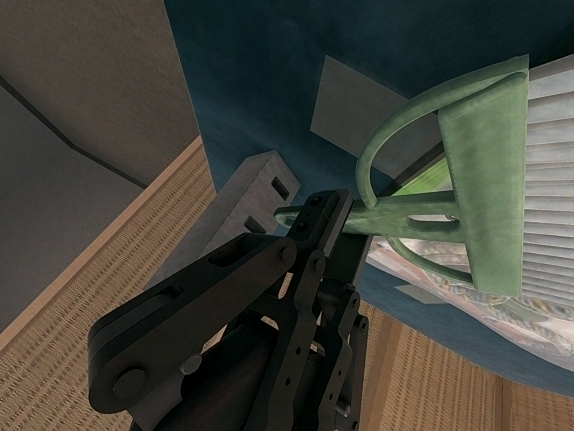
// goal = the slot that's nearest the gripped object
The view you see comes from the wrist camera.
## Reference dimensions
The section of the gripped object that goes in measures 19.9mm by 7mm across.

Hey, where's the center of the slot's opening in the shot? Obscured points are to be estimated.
(255, 228)
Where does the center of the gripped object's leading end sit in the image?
(277, 217)
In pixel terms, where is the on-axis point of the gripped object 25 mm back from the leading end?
(301, 218)
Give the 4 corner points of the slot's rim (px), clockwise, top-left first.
(250, 216), (266, 231), (260, 240), (244, 225)
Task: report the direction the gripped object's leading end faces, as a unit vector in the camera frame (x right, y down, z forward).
[-0.70, -0.01, 0.71]
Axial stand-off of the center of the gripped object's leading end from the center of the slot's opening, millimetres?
27 mm
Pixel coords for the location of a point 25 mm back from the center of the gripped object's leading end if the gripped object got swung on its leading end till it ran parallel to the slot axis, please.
(301, 218)
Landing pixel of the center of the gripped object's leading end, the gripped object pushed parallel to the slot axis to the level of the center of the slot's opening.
(256, 216)
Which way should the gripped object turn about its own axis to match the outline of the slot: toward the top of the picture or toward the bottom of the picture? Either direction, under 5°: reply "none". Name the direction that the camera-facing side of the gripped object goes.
none
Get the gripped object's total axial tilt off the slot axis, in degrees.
1
